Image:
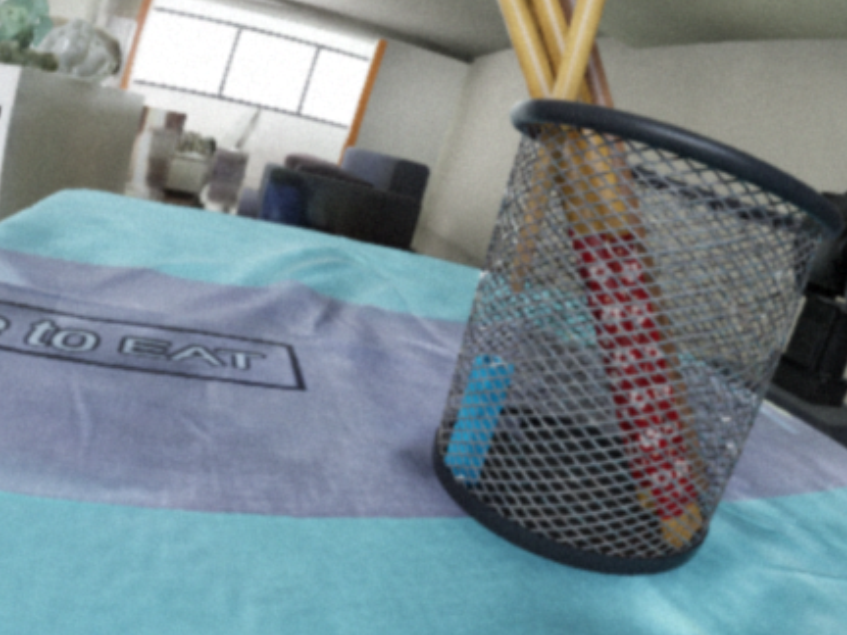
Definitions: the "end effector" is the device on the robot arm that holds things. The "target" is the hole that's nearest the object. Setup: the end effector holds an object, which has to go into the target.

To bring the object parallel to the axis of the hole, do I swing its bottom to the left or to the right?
left
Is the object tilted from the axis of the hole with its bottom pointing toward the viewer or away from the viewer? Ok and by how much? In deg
1° toward
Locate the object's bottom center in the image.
(514, 293)
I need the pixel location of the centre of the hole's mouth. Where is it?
(495, 362)
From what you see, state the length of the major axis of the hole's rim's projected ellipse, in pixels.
23
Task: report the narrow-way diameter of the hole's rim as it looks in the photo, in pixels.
7
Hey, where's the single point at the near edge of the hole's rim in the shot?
(494, 365)
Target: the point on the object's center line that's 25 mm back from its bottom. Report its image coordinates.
(539, 193)
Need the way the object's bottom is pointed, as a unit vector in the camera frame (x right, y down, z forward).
[-0.25, 0.94, 0.22]
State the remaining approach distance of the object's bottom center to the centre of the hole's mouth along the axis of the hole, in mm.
18.1 mm
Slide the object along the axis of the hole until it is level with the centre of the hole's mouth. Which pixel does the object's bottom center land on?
(493, 361)
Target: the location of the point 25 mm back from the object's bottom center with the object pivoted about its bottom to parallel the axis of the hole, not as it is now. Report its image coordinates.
(546, 195)
